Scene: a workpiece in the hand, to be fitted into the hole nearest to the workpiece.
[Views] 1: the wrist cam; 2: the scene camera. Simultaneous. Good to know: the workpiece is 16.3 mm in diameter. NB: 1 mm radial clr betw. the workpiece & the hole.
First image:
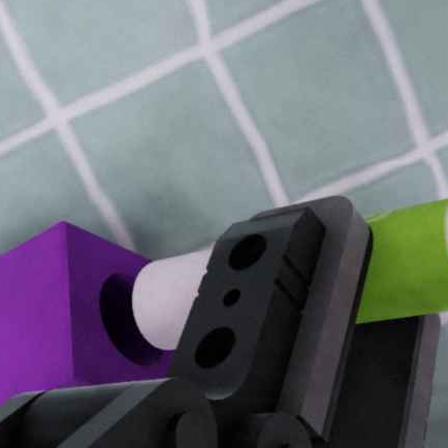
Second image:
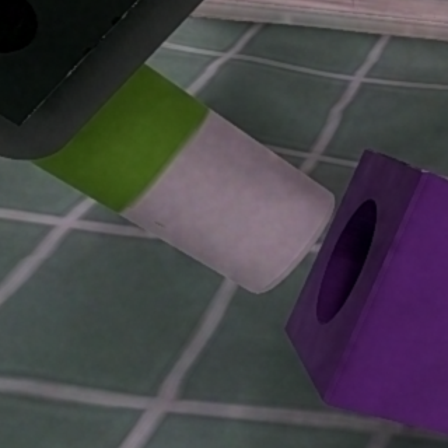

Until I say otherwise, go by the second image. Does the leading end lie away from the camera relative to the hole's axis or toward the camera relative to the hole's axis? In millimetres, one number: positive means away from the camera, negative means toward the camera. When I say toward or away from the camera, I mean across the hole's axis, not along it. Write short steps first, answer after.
The second image: leading end at (297, 244), hole at (346, 260)
The first image: leading end at (160, 305), hole at (133, 318)
Let g be the gap along the axis, d the offset away from the second image's camera, and s the offset downward in the second image
s ≈ 0.0 mm
In the second image it looks 6.5 mm out along the axis: 0.97 g + 0.24 d = 6.5
In the first image it looks 0.0 mm across the axis (down is positive): 0.42 d - 0.91 s = 0.0
Solving: g = 6.7 mm, d = 0.0 mm
Answer: 0.0

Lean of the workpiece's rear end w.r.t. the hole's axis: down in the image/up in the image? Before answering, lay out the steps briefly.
Leading end at (297, 244)
20 mm back along its center line: (154, 153)
If it were straight, that would be at (131, 188)
The difference has a component of 41.1 px up in the image
At about 8.33 px/mm, that's 41.1 / 8.33 = 4.9 mm
Its rear end leans asin(4.9 / 20) = 14° that way, so its leading end points down in the image
Answer: up

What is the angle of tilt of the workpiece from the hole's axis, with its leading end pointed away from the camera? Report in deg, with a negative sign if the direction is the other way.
3

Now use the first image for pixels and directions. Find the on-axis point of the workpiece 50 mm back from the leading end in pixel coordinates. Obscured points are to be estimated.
(401, 262)

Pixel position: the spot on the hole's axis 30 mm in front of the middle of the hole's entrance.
(261, 256)

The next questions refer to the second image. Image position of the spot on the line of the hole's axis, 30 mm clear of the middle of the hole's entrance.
(100, 178)

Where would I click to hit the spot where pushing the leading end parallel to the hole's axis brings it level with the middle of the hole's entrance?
(346, 260)

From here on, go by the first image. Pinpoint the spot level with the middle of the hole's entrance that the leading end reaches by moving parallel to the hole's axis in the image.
(133, 318)
